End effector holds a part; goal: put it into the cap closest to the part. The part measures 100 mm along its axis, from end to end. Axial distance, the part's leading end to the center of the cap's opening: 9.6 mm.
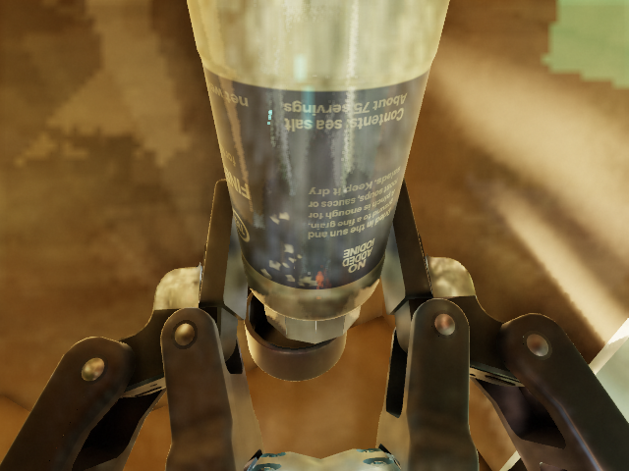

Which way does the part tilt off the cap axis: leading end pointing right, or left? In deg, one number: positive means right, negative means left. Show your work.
Leading end at [312, 297]
50 mm back along its center line: [313, 190]
If it were straight, that would be at [312, 177]
The difference has a component of 0.6 px left
At about 3.53 px/mm, that's 0.6 / 3.53 = 0.2 mm
Its tail end leans asin(0.2 / 50) = 0° that way
Final answer: 0
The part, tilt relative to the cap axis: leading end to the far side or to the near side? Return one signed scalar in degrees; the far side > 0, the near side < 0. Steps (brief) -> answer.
If it were straight, the part would be seen about 43° from end-on
It's seen about 35° from end-on
Its tail end leans 43 - 35 = 8° to the near side, so its leading end points to the far side
Final answer: 8
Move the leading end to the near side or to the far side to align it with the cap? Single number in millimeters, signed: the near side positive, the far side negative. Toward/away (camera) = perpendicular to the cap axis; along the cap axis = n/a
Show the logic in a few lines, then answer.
Leading end at [312, 297], cap at [296, 306]
Gap along the axis ≈ 9.6 mm
Pushed straight in, it lands at [312, 313]
Its miss has a component of 7.7 px to the near side
Scale that way ≈ 1.9 px/mm
Offset = 7.7 / 1.9 = 4.1 mm
Final answer: -4.1
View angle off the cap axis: 41 degrees
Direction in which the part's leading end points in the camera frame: [-0.01, 0.73, 0.69]
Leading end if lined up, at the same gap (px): [295, 289]
